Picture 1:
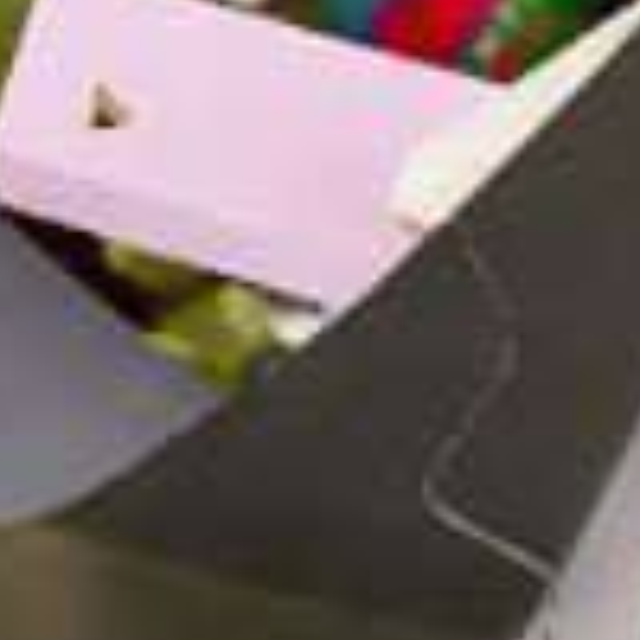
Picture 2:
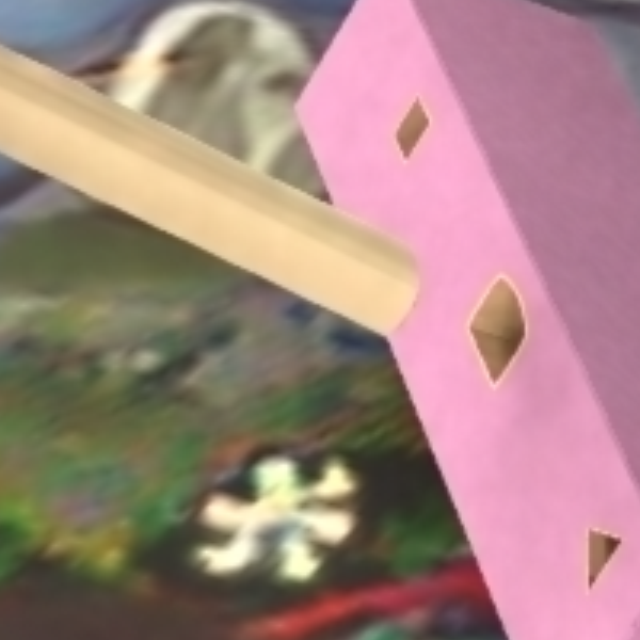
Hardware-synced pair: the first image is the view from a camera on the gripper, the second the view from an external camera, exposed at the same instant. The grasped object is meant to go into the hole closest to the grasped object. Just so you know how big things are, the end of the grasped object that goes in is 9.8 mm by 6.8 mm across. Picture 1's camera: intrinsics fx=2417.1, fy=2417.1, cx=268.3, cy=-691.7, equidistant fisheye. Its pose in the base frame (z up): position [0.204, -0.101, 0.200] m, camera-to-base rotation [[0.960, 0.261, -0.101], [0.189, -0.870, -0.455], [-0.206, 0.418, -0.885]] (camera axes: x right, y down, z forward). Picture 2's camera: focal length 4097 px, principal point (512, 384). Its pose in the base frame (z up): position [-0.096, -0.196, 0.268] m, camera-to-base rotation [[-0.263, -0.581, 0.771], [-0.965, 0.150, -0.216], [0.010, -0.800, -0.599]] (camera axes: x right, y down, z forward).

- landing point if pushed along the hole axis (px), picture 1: (427, 223)
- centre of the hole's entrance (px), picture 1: (446, 213)
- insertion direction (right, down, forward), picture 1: [-0.06, 0.55, 0.83]
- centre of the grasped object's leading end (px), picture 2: (403, 288)
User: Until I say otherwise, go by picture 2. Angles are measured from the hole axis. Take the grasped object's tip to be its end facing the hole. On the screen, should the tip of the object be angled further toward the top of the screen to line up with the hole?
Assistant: Yes
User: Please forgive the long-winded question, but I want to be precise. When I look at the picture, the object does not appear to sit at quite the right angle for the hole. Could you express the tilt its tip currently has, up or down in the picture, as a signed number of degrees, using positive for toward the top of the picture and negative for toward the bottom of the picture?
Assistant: -6.5°
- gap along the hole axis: 13 mm
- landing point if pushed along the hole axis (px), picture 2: (511, 323)
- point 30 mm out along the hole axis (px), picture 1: (489, 145)
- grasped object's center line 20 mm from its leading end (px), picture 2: (230, 206)
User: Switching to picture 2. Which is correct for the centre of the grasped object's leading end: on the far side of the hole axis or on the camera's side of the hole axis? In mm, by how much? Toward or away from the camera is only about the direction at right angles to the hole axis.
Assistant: 2 mm to the camera's side
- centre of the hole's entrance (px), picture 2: (499, 326)
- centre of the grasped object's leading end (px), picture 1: (443, 197)
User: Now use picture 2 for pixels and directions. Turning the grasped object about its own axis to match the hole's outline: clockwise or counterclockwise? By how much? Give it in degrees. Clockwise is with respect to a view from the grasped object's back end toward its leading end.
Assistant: 0.1° counterclockwise
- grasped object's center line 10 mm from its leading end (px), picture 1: (465, 185)
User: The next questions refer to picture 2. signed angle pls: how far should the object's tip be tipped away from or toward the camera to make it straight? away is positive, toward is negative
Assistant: +3.0°
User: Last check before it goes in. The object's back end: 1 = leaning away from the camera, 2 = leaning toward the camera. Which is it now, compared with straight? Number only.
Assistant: 1
